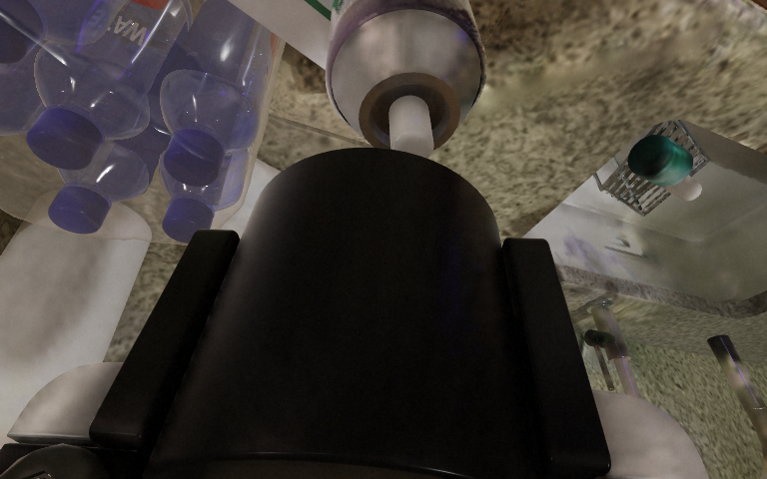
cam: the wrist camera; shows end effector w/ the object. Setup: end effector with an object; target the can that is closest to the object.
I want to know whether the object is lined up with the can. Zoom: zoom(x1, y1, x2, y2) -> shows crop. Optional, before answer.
zoom(170, 20, 590, 440)
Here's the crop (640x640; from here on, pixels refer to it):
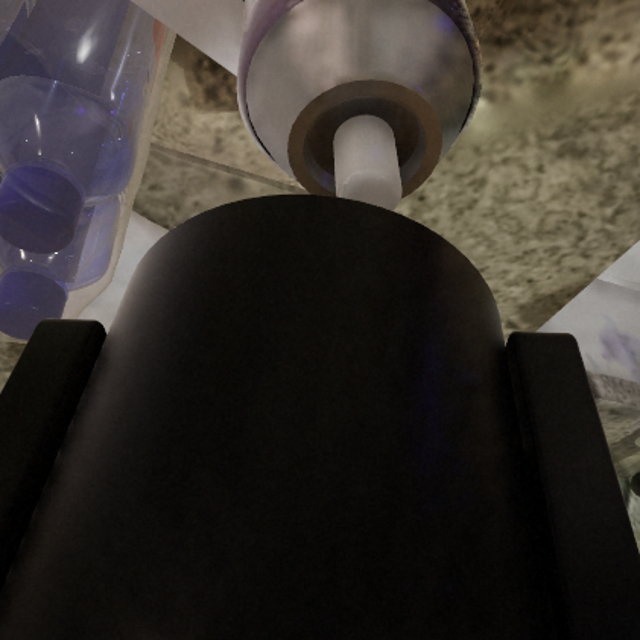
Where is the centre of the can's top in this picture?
[369, 199]
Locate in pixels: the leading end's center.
[311, 349]
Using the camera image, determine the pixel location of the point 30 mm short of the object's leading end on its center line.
[288, 560]
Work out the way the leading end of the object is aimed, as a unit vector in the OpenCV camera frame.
[0.07, -0.73, 0.68]
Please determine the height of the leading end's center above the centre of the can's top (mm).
36 mm
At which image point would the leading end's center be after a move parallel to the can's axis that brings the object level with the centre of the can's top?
[308, 178]
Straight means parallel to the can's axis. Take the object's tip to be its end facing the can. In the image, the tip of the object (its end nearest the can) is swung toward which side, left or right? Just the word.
right
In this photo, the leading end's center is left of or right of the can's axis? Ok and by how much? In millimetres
Left, 10 mm
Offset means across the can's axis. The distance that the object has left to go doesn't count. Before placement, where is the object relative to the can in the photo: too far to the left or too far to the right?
It's too far to the left.
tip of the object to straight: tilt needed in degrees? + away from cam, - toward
-7°
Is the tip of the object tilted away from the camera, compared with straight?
Yes
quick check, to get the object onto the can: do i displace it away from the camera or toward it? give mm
away from the camera, 6 mm
